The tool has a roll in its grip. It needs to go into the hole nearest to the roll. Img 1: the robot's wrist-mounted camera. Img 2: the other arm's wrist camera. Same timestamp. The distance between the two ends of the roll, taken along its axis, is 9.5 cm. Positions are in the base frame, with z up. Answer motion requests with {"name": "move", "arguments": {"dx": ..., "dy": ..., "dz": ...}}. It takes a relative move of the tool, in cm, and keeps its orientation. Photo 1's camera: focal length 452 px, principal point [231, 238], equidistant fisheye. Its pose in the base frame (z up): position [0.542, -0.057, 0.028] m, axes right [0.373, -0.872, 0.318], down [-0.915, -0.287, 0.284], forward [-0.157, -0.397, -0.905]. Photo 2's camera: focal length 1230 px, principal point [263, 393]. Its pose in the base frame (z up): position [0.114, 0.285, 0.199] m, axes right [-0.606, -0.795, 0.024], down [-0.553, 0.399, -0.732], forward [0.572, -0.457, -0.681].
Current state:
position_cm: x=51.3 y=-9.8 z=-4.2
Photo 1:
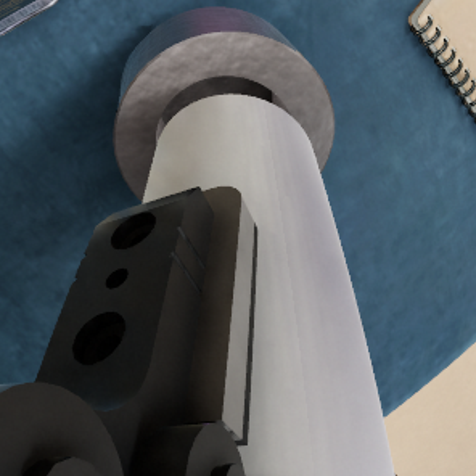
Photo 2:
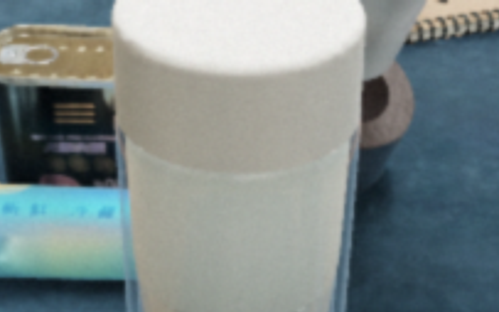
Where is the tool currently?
x=51.3 y=-9.8 z=-4.2
